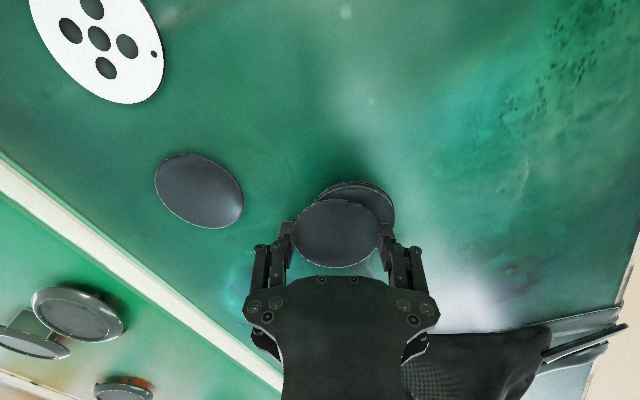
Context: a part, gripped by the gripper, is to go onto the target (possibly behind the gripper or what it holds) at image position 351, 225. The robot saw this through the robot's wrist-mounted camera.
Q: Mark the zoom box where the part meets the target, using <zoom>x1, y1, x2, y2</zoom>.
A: <zoom>230, 110, 450, 330</zoom>
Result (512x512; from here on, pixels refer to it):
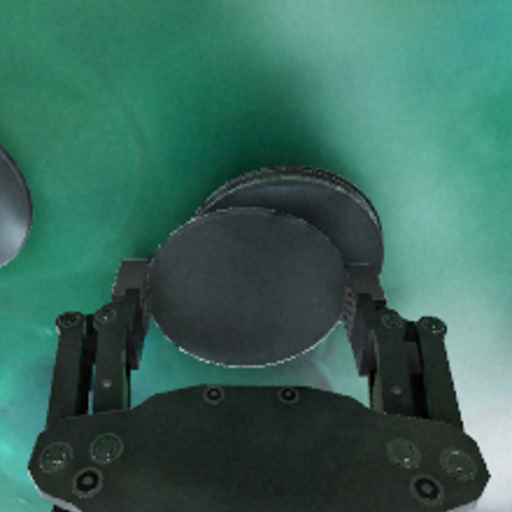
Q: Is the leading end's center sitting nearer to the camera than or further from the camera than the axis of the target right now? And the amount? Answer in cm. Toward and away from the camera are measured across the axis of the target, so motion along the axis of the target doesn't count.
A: further, 0.5 cm
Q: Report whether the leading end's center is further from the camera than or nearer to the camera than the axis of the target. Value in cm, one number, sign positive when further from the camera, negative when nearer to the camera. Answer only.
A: 0.5
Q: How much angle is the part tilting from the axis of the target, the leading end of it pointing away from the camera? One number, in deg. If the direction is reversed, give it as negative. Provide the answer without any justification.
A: 1.2
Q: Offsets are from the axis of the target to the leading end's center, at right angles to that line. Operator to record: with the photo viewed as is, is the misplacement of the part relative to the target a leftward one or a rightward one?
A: Leftward
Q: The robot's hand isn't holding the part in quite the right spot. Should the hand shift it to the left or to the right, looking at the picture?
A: It should shift it to the right.
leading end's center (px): [246, 291]
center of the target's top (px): [282, 268]
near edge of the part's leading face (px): [238, 207]
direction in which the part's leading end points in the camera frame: [0.03, -0.53, 0.85]
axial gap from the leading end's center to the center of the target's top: 0.4 cm
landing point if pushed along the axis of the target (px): [245, 283]
